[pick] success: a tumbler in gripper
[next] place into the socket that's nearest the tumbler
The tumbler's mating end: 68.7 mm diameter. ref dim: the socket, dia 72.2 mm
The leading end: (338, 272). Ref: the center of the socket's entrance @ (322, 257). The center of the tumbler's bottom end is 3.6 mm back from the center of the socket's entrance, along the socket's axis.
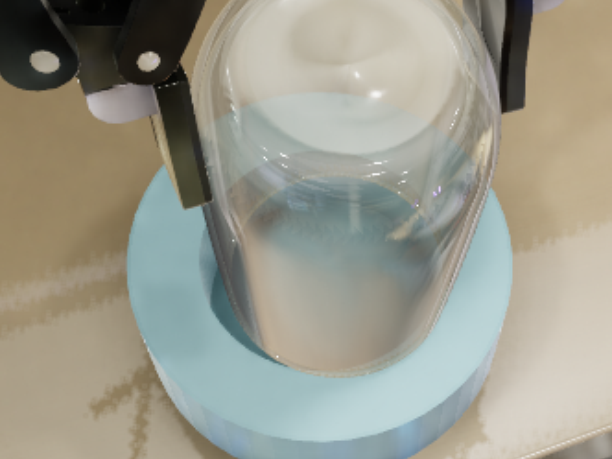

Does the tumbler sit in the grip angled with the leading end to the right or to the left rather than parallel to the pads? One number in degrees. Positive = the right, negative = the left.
0

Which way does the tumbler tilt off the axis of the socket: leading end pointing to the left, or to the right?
left

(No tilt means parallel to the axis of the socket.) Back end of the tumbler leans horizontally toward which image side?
Right

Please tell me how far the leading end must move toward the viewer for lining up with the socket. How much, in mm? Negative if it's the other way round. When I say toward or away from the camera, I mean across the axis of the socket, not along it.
-6.8

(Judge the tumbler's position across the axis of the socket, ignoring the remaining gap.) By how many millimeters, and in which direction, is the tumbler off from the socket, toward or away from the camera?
6.8 mm toward the camera

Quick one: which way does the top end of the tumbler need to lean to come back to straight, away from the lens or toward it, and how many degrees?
Away from the lens, 2°

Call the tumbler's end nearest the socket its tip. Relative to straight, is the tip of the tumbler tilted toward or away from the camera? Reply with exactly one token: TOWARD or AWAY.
AWAY

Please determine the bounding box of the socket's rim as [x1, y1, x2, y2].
[199, 151, 442, 370]

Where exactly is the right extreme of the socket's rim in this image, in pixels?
(442, 253)

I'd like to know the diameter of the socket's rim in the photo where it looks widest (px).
244 px

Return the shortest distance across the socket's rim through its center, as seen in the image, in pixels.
219 px

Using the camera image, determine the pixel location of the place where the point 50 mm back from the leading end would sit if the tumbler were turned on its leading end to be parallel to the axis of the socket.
(335, 192)

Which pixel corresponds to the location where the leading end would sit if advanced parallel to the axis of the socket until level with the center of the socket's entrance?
(338, 277)

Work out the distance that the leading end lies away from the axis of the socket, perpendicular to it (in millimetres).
8.2 mm
